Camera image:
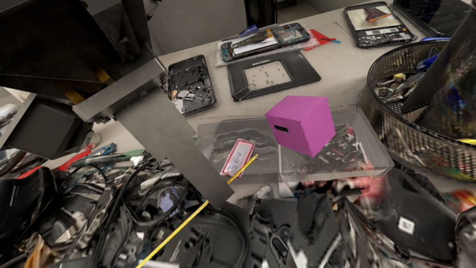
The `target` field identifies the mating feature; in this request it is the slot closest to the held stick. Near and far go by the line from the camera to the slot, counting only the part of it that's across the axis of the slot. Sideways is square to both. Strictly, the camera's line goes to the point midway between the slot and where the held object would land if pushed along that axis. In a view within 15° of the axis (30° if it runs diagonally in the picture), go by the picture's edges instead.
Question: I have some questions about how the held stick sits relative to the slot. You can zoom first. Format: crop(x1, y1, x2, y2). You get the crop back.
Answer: crop(200, 90, 300, 190)
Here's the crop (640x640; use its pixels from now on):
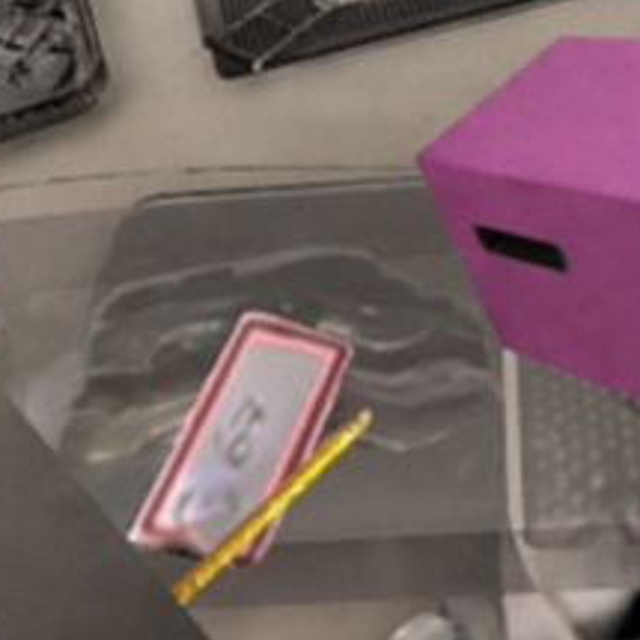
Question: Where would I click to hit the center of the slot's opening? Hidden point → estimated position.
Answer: (518, 247)
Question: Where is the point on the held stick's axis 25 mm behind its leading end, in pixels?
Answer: (215, 555)
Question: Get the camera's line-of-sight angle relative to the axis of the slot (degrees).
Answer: 62°
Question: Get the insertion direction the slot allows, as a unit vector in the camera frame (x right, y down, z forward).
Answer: [0.74, -0.61, 0.28]
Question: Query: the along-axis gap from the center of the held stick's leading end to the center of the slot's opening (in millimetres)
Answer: 28.6 mm
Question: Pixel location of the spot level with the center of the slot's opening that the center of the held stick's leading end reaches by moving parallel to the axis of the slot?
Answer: (525, 270)
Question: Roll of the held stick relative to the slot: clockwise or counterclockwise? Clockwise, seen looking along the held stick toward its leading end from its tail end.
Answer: Counterclockwise
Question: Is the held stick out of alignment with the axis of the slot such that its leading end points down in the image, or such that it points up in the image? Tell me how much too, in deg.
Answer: Up, 1°
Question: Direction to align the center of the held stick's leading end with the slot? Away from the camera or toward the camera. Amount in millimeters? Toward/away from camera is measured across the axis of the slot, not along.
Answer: Toward, 3.0 mm
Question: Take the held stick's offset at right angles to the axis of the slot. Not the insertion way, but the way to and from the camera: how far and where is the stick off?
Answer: 3.0 mm too far from the camera
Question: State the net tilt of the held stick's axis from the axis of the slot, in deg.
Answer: 2°
